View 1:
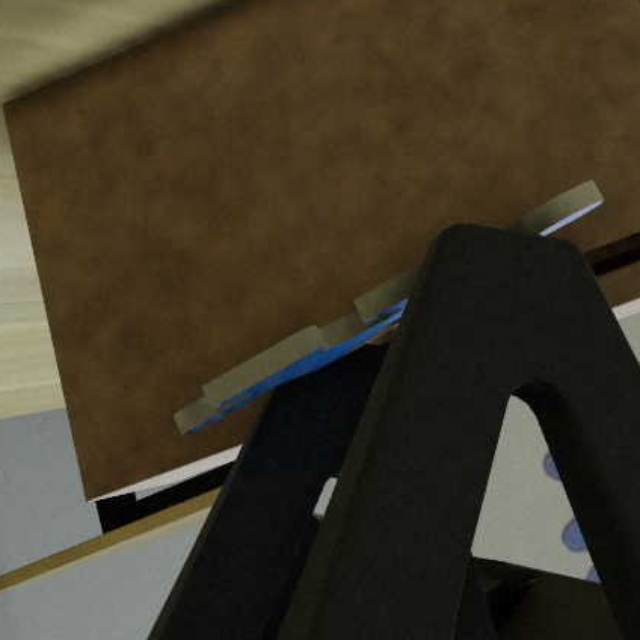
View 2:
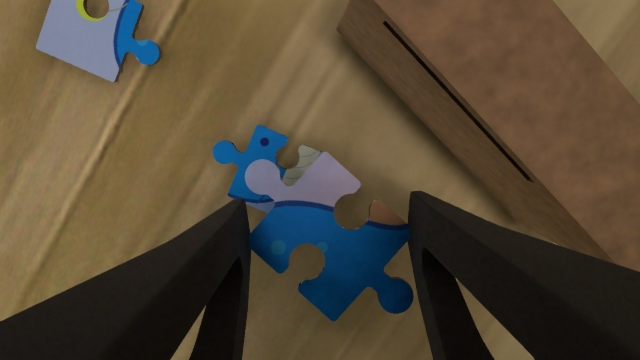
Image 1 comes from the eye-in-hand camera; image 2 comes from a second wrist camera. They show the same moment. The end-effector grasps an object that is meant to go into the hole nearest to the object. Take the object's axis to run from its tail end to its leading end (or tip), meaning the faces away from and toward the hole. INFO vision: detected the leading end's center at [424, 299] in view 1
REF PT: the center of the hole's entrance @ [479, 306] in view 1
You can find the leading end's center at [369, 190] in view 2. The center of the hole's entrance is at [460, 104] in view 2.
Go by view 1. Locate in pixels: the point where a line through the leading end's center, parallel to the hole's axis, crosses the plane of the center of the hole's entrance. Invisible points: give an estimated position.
[483, 306]
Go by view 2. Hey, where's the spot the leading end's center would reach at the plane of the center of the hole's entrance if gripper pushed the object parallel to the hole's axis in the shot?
[459, 103]
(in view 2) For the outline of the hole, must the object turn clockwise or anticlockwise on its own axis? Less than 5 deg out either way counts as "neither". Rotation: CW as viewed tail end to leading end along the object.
clockwise
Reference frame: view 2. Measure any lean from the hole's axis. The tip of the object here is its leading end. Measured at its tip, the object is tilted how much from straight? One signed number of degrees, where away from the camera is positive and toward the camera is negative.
+5°
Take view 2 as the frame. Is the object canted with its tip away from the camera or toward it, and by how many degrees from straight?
Tip away from the camera, 5°
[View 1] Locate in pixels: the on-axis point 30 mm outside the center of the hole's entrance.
[420, 299]
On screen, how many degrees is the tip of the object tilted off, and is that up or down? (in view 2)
4°, up
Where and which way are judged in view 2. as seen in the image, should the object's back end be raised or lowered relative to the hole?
it should be raised.
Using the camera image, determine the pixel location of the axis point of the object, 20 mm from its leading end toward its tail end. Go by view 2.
[316, 250]
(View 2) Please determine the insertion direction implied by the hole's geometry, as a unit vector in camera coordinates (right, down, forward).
[0.71, -0.70, -0.10]
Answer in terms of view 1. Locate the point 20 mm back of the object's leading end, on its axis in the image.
[368, 315]
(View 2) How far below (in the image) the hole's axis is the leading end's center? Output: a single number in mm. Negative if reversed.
0
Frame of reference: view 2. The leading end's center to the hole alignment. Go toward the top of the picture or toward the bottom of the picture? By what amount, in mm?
0 mm
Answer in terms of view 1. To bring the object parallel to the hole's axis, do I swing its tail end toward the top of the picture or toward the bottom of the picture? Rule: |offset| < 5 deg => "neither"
up
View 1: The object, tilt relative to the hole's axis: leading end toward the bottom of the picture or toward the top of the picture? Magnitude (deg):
6 deg up
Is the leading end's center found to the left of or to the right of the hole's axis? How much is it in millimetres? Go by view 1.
1 mm right
